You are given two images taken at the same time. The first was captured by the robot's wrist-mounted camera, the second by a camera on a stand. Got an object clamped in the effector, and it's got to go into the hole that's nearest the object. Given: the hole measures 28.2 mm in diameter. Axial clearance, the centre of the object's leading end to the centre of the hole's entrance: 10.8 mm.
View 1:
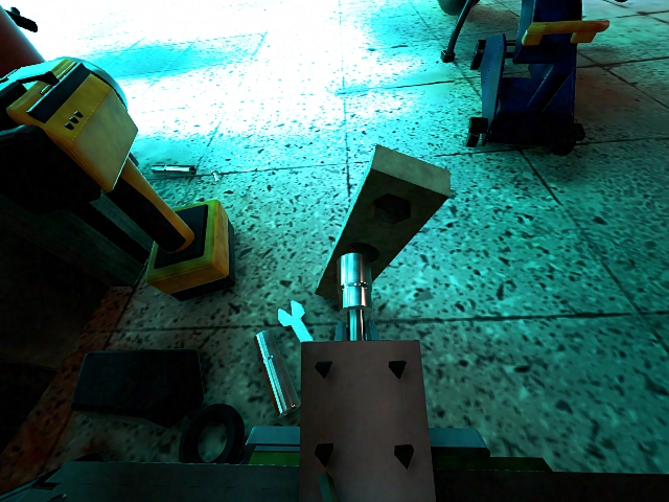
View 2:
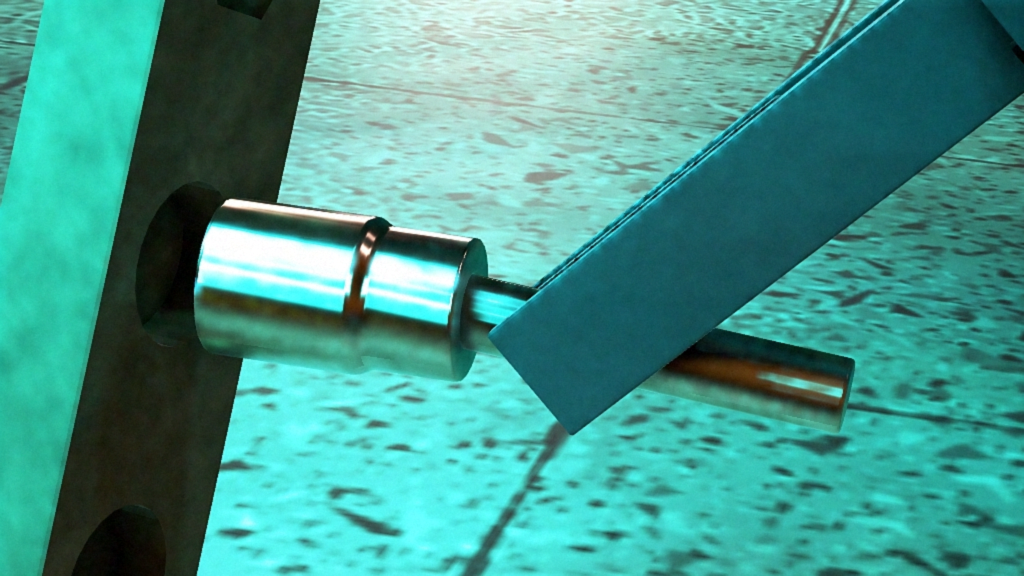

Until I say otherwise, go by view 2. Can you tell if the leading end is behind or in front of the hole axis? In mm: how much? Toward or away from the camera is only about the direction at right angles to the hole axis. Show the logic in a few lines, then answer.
View 2: leading end at (221, 274), hole at (185, 264)
View 1: leading end at (353, 261), hole at (362, 253)
Let g be the gap along the axis, d the offset away from view 2's camera, and s the offset downward in view 2
s ≈ 0.3 mm
In view 2 it looks 6.0 mm out along the axis: 0.84 g + 0.54 d = 6.0
In view 1 it looks -5.6 mm across the axis (right is positive): 0.97 d - 0.25 s = -5.6
Solving: g = 10.8 mm, d = -5.7 mm
=> 5.7 mm in front

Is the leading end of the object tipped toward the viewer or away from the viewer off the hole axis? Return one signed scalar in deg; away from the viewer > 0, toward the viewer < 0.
-13
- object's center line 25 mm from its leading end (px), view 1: (354, 290)
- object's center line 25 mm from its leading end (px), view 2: (367, 295)
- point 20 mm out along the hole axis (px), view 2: (286, 288)
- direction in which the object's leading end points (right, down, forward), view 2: [-0.97, -0.14, 0.21]
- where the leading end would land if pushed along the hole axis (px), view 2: (166, 261)
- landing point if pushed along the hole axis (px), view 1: (355, 250)

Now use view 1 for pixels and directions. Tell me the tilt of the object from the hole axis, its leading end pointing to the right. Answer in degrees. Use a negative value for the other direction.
-14

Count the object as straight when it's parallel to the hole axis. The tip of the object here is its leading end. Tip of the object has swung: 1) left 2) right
1

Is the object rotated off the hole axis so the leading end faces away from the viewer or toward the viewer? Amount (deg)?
2° away

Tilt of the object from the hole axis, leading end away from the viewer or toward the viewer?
away
